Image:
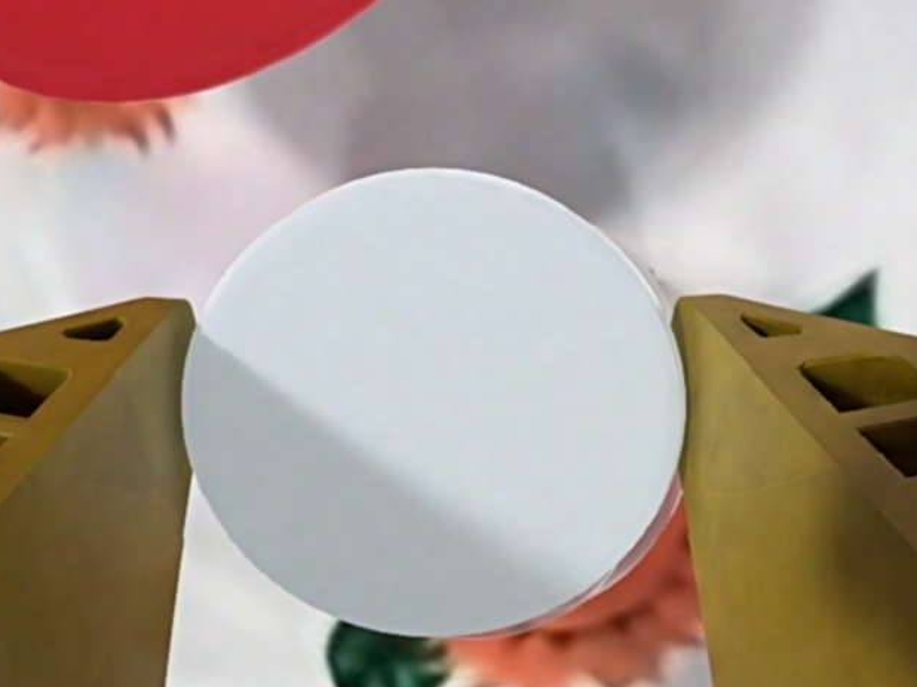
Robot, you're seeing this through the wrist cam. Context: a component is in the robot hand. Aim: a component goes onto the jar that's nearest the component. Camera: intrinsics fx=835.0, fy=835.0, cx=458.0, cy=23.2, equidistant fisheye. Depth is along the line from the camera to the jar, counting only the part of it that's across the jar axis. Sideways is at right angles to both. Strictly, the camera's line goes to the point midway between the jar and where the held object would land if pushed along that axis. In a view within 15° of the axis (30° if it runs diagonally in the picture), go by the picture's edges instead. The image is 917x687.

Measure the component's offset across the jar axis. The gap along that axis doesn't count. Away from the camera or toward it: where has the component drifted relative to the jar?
Toward it
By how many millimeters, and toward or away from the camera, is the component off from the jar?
14.1 mm toward the camera.
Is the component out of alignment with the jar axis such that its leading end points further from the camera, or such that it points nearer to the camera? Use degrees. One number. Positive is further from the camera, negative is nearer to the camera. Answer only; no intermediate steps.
9
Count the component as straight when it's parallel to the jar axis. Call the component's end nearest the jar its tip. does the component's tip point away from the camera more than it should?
yes
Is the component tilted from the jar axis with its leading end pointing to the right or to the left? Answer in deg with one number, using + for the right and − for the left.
-12
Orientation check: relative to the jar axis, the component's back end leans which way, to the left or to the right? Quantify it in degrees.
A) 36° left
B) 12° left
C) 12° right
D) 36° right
C
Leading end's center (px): (433,400)
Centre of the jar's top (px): (443,490)
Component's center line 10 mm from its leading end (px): (433,426)
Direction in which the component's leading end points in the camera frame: [-0.03, 0.14, 0.99]
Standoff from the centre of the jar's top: 8.0 mm
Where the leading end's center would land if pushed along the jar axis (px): (449,381)
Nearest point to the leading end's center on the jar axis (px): (427,515)
